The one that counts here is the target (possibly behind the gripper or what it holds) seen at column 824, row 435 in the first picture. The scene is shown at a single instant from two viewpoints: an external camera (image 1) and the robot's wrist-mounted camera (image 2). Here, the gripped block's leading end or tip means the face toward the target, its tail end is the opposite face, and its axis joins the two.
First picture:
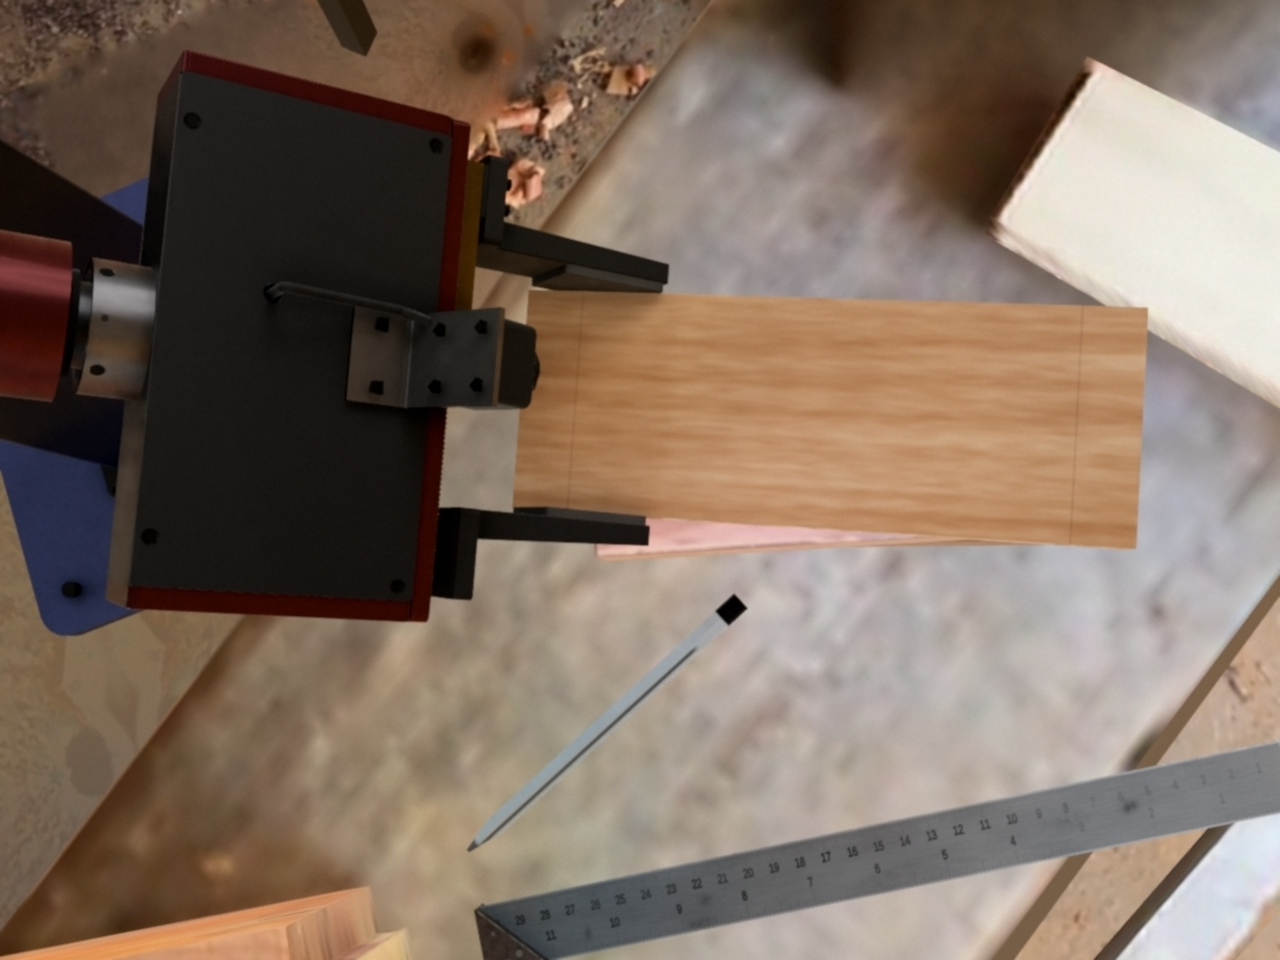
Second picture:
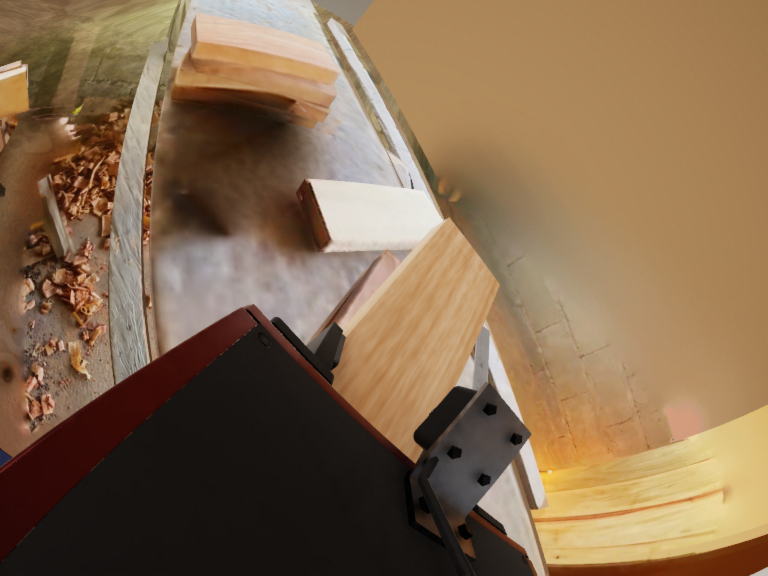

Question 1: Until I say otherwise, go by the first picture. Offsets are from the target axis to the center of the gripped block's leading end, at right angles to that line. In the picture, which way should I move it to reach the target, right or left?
right
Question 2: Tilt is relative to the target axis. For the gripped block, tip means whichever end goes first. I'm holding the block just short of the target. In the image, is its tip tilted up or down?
Up
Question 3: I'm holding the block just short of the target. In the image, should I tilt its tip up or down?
Down
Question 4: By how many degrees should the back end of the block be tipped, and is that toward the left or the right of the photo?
3°, toward the right.
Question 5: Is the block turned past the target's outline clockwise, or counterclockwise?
clockwise
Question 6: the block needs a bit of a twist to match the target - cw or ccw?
ccw
